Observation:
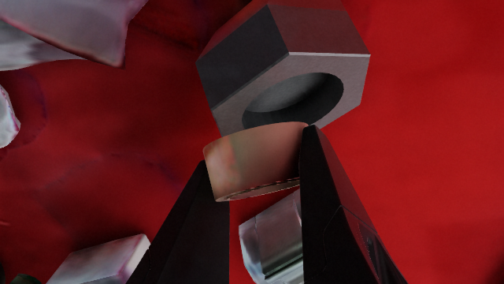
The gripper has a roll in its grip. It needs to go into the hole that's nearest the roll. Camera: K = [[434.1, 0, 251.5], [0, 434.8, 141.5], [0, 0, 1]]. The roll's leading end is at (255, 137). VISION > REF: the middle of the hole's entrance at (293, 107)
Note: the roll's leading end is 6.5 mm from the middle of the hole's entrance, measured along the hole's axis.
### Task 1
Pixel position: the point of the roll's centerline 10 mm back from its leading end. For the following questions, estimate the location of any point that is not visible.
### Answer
(263, 166)
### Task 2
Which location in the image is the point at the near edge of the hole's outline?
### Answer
(285, 79)
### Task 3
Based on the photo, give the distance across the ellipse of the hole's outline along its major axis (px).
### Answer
108 px
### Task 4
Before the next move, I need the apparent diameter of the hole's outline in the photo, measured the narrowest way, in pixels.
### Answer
52 px
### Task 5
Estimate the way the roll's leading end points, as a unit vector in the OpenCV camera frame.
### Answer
[-0.25, -0.94, 0.21]
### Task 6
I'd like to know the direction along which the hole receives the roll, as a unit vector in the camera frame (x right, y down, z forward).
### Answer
[-0.30, -0.85, 0.44]
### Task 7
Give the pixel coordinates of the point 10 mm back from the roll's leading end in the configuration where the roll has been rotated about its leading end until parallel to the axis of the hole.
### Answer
(264, 163)
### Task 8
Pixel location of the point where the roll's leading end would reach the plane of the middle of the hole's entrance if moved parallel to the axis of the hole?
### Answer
(249, 121)
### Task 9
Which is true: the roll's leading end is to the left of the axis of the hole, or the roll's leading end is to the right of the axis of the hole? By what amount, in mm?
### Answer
left, 16 mm
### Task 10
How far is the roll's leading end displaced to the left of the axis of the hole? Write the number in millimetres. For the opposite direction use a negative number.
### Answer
16
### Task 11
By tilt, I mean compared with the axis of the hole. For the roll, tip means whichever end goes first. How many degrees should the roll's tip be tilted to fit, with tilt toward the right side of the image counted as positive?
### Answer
-6°
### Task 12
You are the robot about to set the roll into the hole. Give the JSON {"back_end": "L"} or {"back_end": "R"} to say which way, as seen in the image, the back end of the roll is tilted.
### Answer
{"back_end": "L"}
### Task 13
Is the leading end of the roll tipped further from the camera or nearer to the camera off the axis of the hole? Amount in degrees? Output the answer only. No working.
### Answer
nearer, 13 degrees
